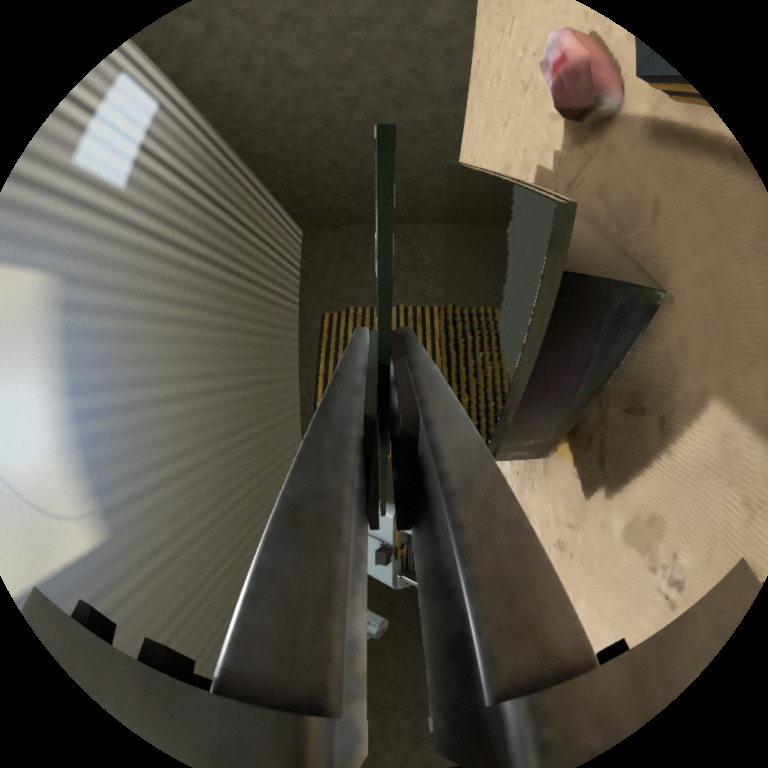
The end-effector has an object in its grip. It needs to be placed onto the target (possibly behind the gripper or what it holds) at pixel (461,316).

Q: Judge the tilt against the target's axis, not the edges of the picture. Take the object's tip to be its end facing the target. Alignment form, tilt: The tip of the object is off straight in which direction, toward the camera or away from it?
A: The tip is off straight by 5° away from the camera.

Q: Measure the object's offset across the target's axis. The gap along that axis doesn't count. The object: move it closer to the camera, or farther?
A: Farther

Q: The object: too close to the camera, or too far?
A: Too close

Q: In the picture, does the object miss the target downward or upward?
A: It misses upward in the picture.
